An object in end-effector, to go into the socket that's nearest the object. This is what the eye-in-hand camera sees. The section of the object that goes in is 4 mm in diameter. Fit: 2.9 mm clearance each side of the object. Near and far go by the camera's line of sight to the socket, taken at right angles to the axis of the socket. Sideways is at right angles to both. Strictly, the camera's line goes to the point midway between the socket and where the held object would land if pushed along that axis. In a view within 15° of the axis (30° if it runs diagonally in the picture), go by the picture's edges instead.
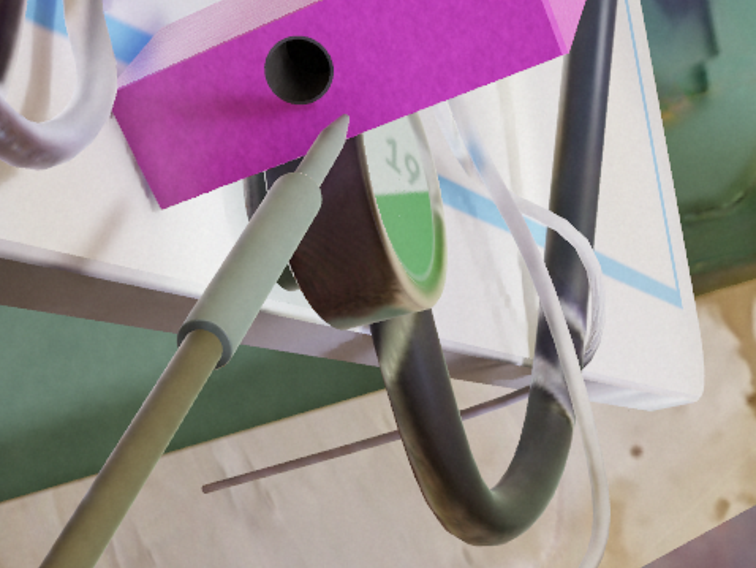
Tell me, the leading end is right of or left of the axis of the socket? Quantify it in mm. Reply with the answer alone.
Right, 9.8 mm

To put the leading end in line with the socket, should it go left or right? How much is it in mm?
Left, 9.8 mm

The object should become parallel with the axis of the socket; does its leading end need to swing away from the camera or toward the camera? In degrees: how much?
Away, 3°

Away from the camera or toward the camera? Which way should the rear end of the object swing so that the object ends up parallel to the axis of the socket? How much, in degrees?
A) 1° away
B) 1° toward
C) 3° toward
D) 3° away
C

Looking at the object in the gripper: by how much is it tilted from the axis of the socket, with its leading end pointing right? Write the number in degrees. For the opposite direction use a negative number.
1

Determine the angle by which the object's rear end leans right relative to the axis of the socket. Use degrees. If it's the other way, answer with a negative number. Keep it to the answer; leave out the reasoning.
-1

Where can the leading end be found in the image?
(345, 117)

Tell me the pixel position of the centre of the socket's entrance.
(298, 70)

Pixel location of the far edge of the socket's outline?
(283, 96)

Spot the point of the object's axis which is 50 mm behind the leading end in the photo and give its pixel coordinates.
(248, 273)

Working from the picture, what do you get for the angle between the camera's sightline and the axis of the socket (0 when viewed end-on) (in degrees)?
23°

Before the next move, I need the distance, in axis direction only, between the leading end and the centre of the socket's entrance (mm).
6.3 mm

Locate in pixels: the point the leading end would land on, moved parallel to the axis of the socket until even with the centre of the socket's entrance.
(353, 102)
